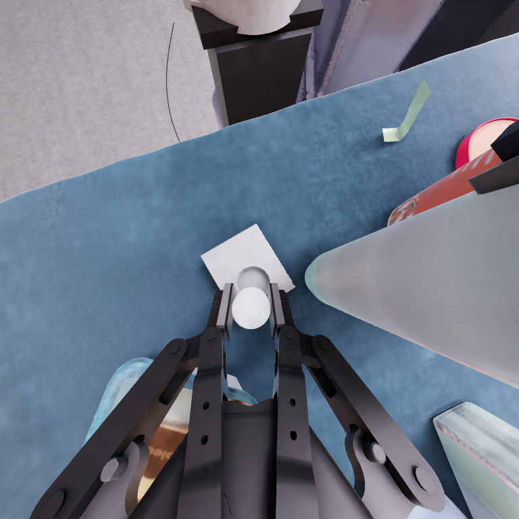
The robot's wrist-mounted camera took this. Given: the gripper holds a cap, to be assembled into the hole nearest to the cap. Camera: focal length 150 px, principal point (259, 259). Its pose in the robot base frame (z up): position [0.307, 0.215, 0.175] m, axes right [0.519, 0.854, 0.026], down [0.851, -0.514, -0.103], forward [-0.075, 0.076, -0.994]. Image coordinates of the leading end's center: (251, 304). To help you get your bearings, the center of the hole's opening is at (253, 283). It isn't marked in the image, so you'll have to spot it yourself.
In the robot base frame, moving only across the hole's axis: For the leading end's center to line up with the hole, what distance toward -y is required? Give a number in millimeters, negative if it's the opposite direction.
-10.2
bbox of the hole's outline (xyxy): [235, 266, 270, 300]
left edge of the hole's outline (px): (235, 283)
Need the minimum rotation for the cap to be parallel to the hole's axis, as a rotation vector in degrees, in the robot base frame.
[1, -1, 0]
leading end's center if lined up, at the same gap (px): (252, 284)
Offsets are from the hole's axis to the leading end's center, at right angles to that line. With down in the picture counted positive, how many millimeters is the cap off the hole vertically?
17.7 mm
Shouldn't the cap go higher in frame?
Yes
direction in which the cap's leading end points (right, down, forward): [-0.04, 0.10, 0.99]
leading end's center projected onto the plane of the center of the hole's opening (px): (251, 301)
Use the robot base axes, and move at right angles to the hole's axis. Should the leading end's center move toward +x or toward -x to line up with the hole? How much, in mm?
-x, 14.5 mm
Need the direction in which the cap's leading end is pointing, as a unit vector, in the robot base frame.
[-0.01, -0.01, -1.00]
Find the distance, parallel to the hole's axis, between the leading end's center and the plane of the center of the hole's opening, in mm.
Can't tell exactly when looking along the axis: roughly 4 to 20 mm. A side view would settle it.
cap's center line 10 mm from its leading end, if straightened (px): (251, 307)
